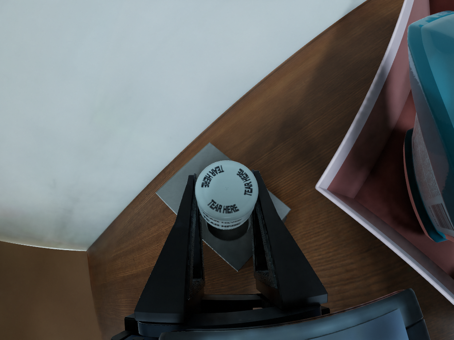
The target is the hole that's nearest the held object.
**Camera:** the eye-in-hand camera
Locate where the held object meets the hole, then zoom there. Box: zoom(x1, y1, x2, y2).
zoom(150, 180, 250, 280)
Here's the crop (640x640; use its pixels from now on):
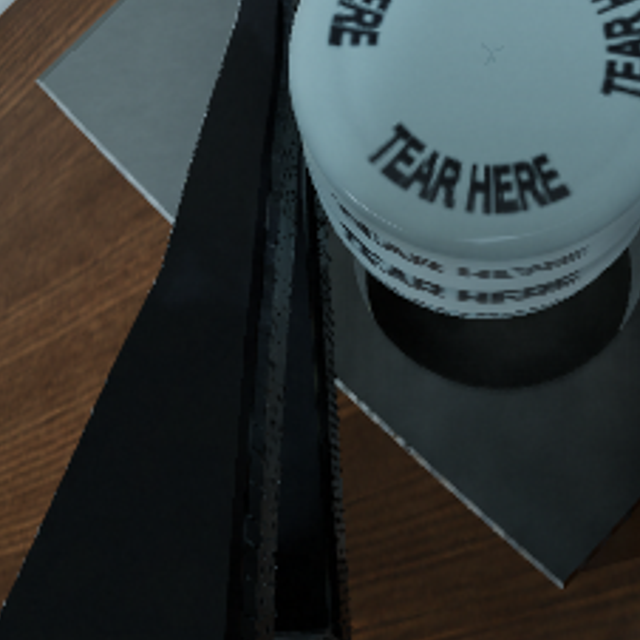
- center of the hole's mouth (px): (501, 241)
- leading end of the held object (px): (485, 157)
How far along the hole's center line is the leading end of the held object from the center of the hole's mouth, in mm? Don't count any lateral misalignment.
Can't tell exactly when looking along the axis: about 23 to 40 mm. A look from the side would help.
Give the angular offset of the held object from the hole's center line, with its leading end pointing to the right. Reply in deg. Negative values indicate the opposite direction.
-1
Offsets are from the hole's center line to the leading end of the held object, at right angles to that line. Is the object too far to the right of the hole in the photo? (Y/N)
N
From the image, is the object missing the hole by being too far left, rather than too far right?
Yes
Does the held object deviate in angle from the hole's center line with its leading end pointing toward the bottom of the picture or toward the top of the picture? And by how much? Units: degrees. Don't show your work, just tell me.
1° up
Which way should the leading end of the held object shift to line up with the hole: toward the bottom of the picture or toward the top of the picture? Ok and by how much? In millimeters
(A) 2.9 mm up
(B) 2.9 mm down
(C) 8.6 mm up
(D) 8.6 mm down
B
